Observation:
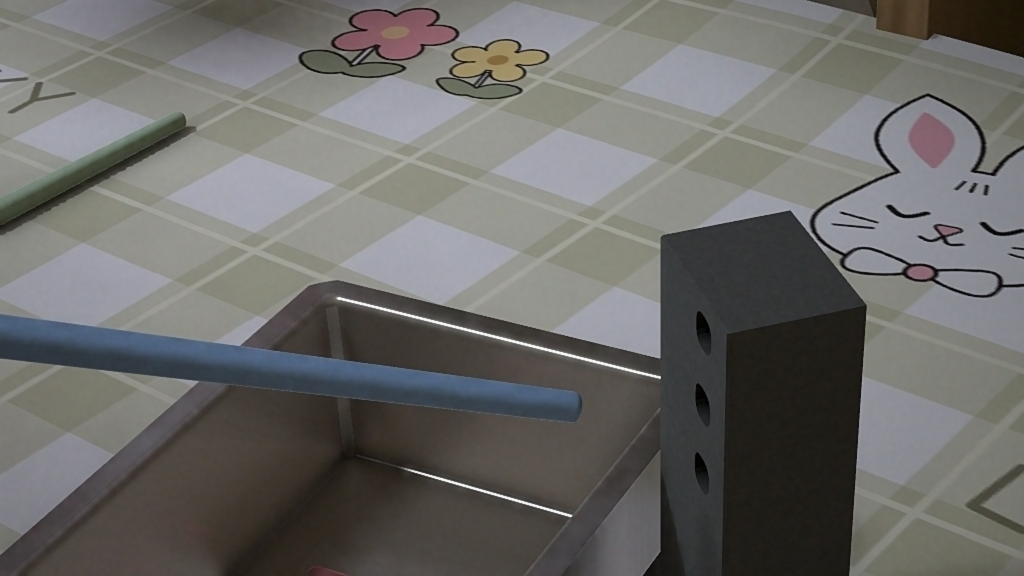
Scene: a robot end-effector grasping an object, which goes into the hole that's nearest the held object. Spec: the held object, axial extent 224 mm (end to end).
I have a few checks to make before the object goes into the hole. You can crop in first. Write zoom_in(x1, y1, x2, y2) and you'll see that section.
zoom_in(410, 200, 750, 540)
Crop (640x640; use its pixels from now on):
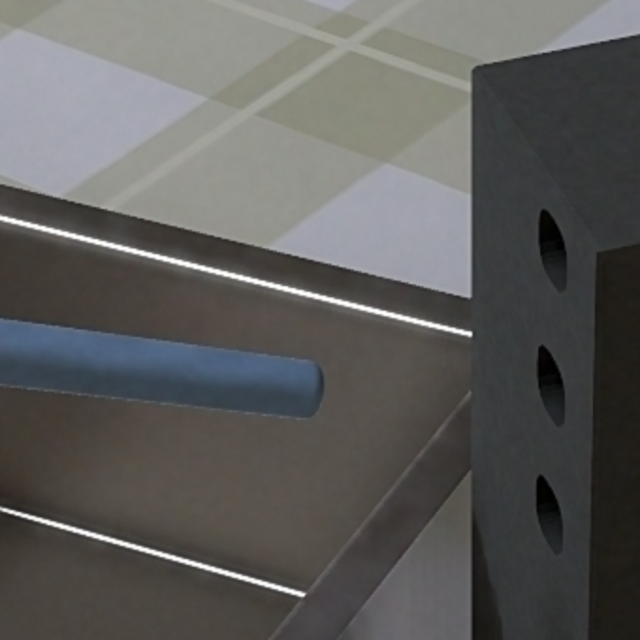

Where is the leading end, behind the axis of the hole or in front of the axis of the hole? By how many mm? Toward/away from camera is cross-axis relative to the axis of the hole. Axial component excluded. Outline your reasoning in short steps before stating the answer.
Leading end at [321, 391], hole at [551, 386]
Gap along the axis ≈ 21.5 mm
Pushed straight in, it lands at [543, 344]
Its miss has a component of 1.9 px toward the viewer
Scale that way ≈ 3.2 px/mm
Offset = 1.9 / 3.2 = 0.6 mm
Final answer: In front, 0.6 mm

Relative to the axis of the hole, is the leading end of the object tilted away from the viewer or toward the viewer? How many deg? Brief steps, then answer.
If it were straight, the object would be seen about 76° from end-on
It's seen about 77° from end-on
Its back end leans 77 - 76 = 1° away from the viewer, so its leading end points toward the viewer
Final answer: Toward, 1 degree

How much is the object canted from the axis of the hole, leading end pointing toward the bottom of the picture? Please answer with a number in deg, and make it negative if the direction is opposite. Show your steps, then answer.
Leading end at [321, 391]
20 mm back along its center line: [104, 365]
If it were straight, that would be at [108, 436]
The difference has a component of 71.0 px toward the top of the picture
At about 11.18 px/mm, that's 71.0 / 11.18 = 6.4 mm
Its back end leans asin(6.4 / 20) = 19° that way, so its leading end points toward the bottom of the picture
Final answer: 19
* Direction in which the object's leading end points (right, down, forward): [0.98, 0.13, 0.18]
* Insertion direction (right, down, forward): [0.96, -0.19, 0.22]
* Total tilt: 19 degrees
